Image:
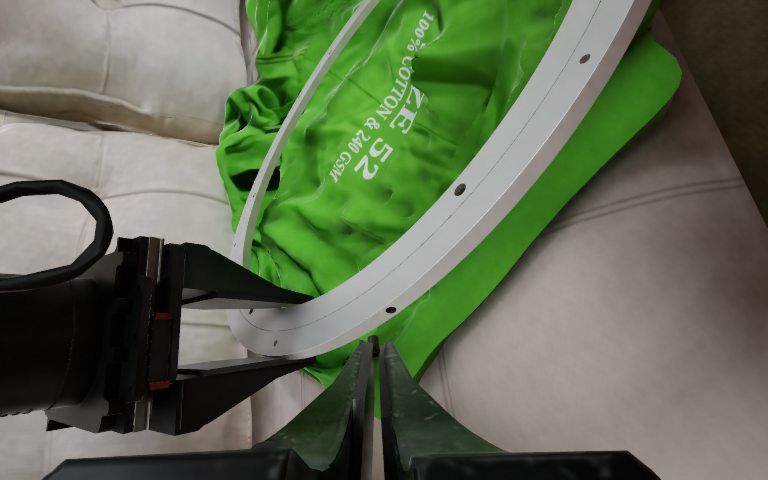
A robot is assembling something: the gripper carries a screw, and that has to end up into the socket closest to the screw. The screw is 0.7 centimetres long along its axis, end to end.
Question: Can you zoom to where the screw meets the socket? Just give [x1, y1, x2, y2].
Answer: [320, 290, 420, 390]
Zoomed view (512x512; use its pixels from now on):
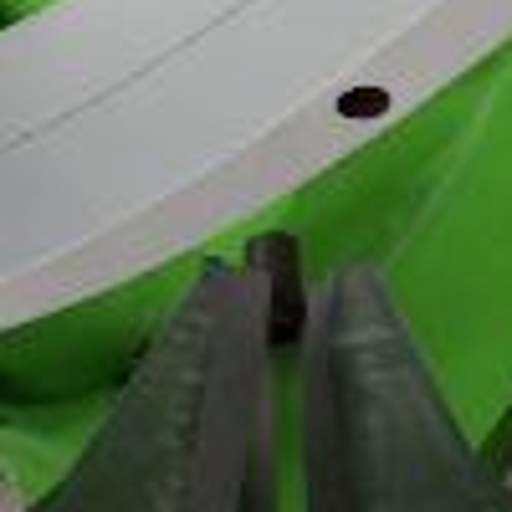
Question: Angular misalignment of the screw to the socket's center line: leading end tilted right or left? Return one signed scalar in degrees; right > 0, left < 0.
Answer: 0
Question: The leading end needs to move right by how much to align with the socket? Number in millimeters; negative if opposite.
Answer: 7.9
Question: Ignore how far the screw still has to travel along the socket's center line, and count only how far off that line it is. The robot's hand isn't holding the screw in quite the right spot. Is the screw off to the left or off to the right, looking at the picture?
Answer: It's off to the left.
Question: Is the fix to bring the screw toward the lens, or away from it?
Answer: Away from the lens, 2.5 mm.
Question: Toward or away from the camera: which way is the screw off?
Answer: Toward the camera
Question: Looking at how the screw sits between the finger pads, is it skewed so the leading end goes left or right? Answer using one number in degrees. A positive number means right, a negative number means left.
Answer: -3
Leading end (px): [271, 247]
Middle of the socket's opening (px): [363, 103]
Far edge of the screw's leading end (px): [273, 262]
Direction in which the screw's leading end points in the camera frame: [-0.07, -0.70, 0.71]
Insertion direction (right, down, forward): [-0.07, -0.70, 0.71]
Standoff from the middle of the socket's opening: 13.8 mm
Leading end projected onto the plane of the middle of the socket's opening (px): [261, 92]
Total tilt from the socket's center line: 0 deg
